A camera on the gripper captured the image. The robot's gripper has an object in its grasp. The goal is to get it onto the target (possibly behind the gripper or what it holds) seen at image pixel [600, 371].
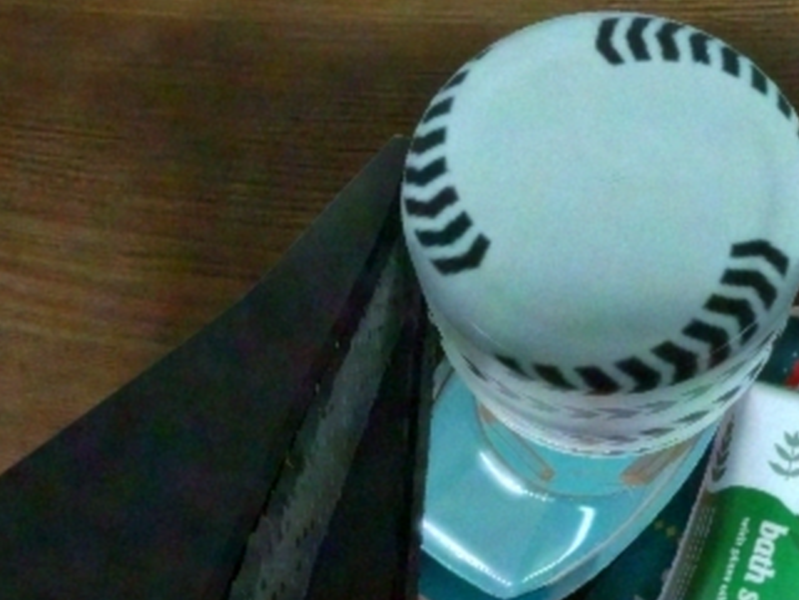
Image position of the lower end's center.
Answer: (606,305)
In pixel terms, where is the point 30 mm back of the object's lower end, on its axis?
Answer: (610,200)
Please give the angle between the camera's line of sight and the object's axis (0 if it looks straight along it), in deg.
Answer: 16 degrees
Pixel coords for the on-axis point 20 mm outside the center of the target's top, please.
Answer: (617,349)
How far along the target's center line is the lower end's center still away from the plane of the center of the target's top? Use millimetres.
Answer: Unclear when looking along the axis: about 3 to 16 mm. A side view would help.
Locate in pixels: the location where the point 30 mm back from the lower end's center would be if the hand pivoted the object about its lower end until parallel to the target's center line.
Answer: (638,239)
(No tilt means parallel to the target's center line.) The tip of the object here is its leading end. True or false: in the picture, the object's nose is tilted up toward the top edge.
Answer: False
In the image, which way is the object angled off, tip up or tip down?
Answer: Tip down
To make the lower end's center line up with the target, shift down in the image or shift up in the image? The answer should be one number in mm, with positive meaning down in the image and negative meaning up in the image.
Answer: 6.4
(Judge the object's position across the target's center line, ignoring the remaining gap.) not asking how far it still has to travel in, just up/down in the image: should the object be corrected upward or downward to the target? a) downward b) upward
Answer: a
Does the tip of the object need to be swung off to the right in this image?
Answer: No.
